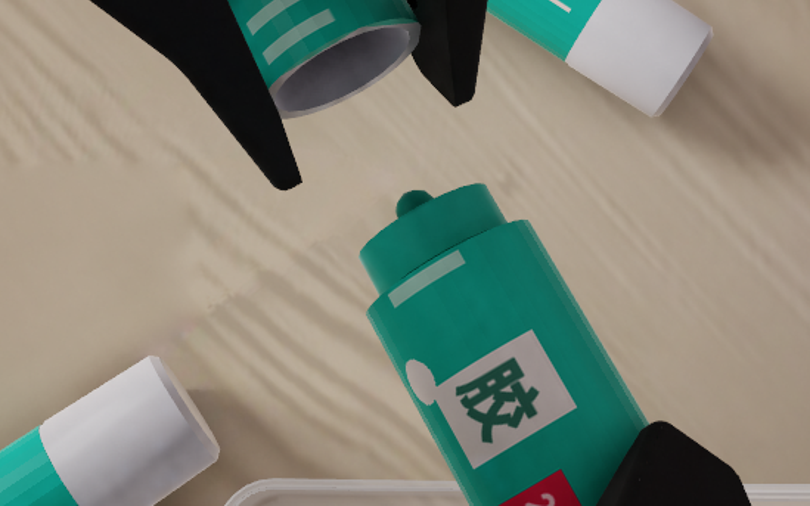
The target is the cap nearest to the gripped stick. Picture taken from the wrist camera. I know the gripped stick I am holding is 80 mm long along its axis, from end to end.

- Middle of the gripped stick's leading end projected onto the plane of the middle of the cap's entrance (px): (338, 71)
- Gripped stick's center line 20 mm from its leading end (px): (479, 319)
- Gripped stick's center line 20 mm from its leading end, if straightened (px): (478, 320)
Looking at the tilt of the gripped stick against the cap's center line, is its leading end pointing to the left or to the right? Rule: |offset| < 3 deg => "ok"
ok
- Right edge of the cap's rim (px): (409, 34)
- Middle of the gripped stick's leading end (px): (406, 192)
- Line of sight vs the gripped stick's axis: 76 deg
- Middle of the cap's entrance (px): (343, 70)
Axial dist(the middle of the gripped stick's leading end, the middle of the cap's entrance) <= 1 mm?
No
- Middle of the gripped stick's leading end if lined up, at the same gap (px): (410, 190)
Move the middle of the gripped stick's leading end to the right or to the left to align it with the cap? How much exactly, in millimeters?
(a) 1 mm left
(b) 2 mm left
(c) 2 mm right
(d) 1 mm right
d
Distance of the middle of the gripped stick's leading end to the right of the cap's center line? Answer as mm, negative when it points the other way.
-1
